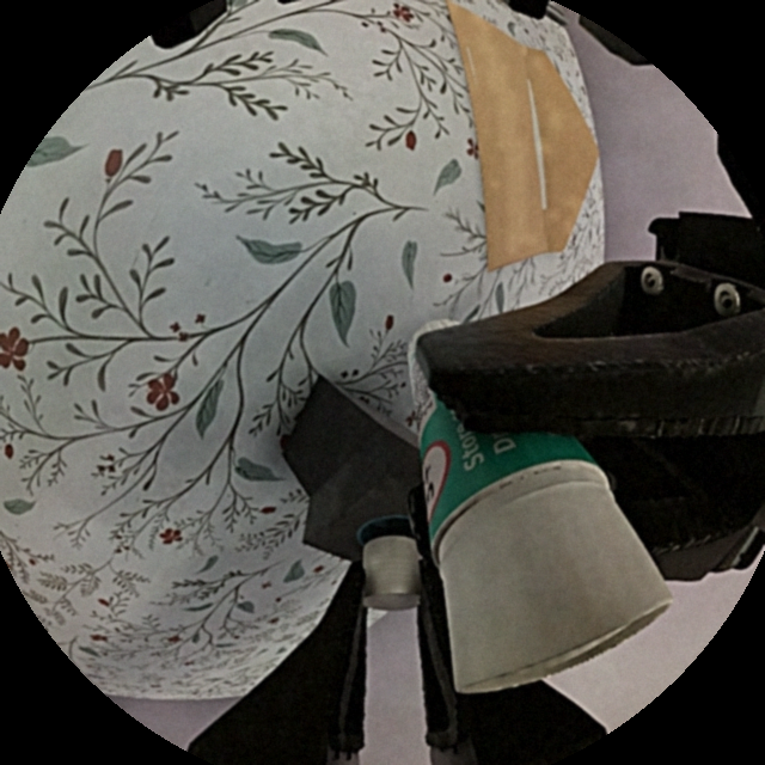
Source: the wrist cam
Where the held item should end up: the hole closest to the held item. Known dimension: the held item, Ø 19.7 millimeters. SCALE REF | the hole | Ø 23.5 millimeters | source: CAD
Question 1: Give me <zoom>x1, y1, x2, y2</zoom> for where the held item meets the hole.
<zoom>320, 460, 470, 610</zoom>
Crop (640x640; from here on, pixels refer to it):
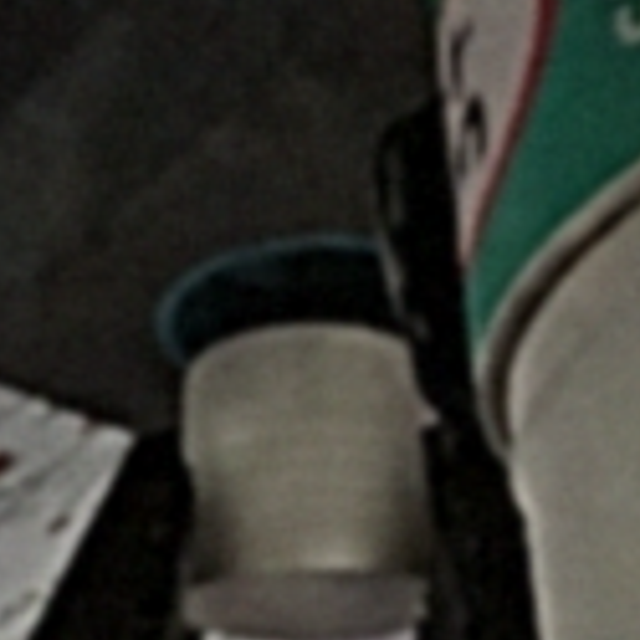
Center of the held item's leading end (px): (309, 383)
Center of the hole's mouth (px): (307, 324)
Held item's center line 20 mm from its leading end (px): (313, 607)
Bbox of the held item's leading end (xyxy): [187, 322, 431, 435]
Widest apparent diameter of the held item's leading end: 244 px
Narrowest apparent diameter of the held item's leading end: 112 px
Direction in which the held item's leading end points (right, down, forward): [0.01, -0.47, 0.88]
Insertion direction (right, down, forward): [-0.05, -0.45, 0.89]
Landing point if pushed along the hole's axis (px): (303, 313)
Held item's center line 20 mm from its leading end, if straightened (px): (330, 604)

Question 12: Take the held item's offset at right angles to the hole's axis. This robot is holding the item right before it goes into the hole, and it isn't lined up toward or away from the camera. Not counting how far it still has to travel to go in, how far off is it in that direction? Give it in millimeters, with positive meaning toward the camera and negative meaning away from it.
+2 mm

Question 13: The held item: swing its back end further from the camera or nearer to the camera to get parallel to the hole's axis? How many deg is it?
Nearer, 1 degree

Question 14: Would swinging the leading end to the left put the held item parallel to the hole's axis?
Yes

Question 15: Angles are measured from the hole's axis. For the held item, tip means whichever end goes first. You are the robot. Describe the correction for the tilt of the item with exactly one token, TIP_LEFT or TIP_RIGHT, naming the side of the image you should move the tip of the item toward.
TIP_LEFT
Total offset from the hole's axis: 2 mm
